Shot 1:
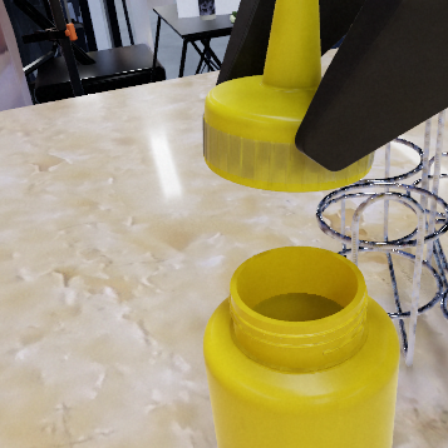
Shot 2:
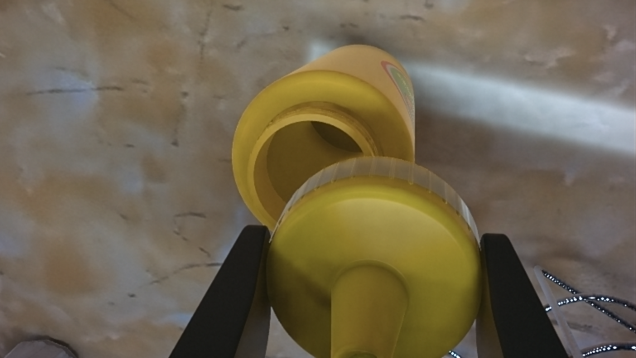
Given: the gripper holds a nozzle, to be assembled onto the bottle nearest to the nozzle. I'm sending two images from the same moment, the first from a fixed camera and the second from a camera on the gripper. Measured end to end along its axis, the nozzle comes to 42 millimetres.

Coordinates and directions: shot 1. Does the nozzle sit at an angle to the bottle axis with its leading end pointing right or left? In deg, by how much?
left, 6°
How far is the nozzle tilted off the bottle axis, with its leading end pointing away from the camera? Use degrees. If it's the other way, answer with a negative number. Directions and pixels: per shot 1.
-2
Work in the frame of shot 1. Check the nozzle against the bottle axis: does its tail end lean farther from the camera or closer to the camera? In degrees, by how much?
farther, 2°
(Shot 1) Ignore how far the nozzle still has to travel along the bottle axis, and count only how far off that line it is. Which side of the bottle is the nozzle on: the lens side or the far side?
the far side
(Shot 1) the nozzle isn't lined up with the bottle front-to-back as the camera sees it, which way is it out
back, away from the camera
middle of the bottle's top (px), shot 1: (296, 282)
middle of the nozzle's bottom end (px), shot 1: (286, 158)
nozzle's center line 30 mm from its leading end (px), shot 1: (295, 22)
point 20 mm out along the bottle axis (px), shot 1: (293, 204)
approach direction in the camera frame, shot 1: [0.11, 0.86, 0.50]
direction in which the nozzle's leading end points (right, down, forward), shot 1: [0.01, 0.88, 0.48]
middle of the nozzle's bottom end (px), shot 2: (376, 249)
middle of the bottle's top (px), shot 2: (311, 179)
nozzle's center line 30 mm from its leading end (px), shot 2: (363, 341)
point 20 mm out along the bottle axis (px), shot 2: (295, 205)
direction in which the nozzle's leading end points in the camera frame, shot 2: [0.15, -0.36, 0.92]
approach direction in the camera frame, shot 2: [0.14, -0.26, 0.95]
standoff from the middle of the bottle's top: 22.6 mm
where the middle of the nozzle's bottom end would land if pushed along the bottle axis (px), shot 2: (382, 212)
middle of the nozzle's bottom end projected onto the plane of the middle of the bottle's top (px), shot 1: (289, 239)
